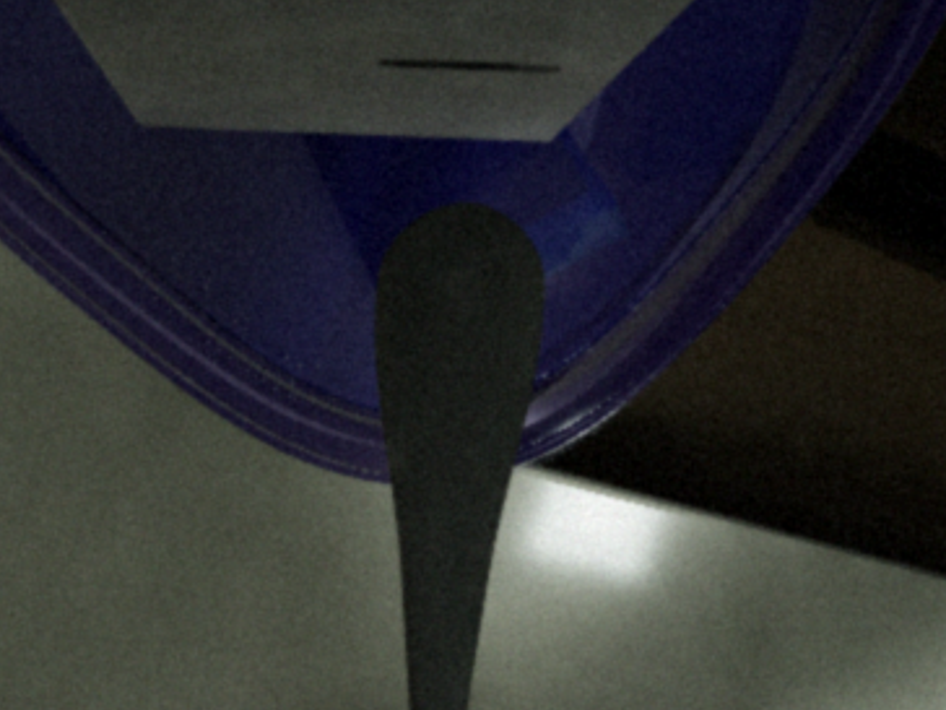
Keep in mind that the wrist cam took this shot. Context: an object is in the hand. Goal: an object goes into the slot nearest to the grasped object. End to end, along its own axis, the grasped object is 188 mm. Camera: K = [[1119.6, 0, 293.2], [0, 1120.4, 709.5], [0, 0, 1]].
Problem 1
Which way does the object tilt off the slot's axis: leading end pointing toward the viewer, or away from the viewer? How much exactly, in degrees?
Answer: 2.3° away
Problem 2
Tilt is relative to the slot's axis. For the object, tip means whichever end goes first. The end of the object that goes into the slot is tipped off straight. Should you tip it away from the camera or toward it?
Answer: toward
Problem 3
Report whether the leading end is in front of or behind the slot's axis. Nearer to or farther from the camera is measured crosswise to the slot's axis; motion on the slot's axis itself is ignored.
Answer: In front
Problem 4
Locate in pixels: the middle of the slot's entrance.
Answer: (470, 65)
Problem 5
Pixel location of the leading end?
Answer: (465, 202)
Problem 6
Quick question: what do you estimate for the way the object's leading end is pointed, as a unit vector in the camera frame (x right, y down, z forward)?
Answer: [0.02, -0.97, -0.25]
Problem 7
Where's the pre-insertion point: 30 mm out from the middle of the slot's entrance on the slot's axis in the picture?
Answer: (451, 312)
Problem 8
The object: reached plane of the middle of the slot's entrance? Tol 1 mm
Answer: No
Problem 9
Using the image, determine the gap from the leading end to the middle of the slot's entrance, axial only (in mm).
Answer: 16.9
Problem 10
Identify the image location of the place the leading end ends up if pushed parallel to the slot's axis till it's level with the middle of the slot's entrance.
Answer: (476, 54)
